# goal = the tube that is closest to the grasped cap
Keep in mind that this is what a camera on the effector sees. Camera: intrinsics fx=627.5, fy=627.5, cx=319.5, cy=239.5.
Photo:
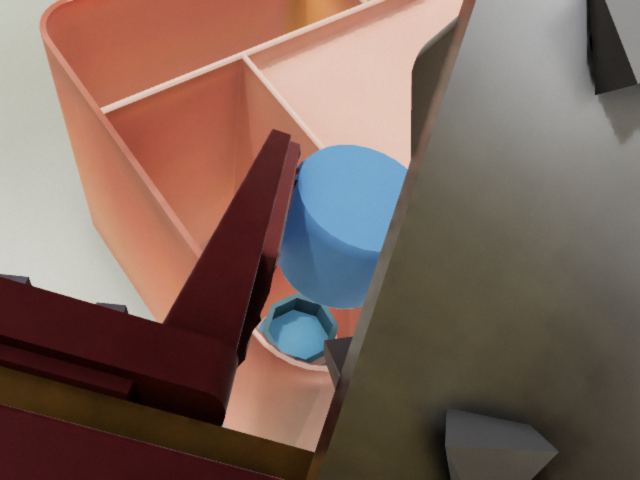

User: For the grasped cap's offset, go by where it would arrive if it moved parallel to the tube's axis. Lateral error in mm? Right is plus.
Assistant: 2 mm
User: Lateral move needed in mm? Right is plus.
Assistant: -2 mm
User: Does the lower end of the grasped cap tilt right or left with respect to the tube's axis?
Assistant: Left
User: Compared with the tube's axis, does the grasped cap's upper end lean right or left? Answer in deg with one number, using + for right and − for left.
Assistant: 4
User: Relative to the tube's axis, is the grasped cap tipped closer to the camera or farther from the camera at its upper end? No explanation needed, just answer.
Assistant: Farther
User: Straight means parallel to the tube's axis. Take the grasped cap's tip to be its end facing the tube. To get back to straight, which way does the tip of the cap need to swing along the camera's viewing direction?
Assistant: Away from the camera
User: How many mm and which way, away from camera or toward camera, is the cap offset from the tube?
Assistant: 2 mm toward the camera.
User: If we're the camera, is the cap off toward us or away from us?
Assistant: toward us
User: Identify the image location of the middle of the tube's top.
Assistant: (301, 327)
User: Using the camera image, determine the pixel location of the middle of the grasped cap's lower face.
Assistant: (332, 259)
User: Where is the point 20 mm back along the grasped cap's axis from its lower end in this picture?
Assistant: (364, 198)
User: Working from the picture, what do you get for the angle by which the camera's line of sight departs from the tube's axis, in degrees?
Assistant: 24°
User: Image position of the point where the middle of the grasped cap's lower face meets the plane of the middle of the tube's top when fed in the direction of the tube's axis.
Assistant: (304, 337)
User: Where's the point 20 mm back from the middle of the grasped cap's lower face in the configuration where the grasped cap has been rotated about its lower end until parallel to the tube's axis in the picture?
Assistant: (352, 207)
